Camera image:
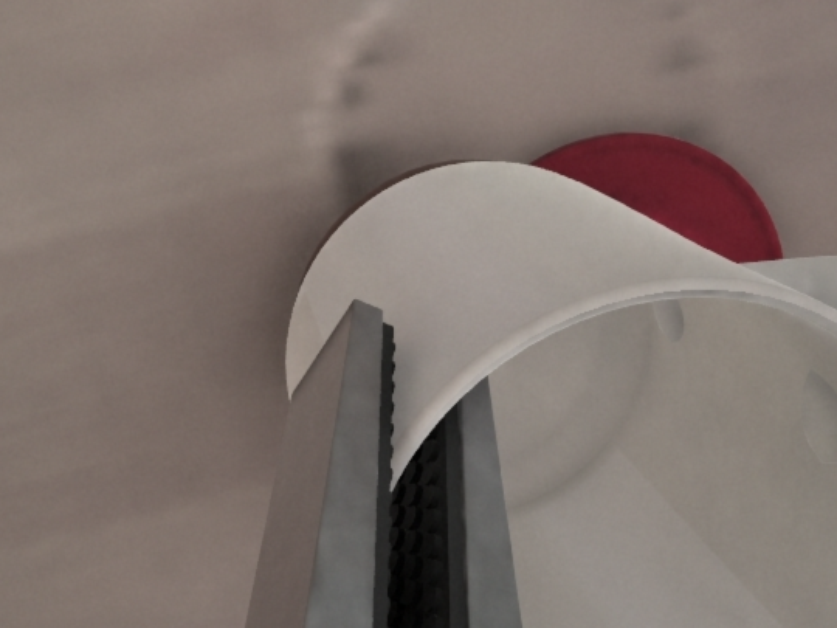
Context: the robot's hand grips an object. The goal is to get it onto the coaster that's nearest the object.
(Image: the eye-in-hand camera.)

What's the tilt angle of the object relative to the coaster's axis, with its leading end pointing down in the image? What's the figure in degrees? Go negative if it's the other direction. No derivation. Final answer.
0

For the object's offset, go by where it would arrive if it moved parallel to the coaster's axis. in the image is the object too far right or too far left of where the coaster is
too far left

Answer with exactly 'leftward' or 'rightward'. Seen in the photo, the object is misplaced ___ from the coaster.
leftward

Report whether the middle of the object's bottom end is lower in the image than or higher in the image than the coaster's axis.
higher
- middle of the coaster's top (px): [616, 317]
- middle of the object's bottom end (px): [457, 326]
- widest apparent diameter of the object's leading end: 339 px
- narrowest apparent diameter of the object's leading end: 307 px
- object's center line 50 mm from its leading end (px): [527, 411]
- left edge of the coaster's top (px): [436, 328]
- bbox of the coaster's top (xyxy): [437, 134, 785, 484]
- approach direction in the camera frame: [-0.17, -0.34, 0.93]
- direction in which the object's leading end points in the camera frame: [-0.16, -0.33, 0.93]
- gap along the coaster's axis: 12 mm
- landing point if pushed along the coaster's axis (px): [443, 309]
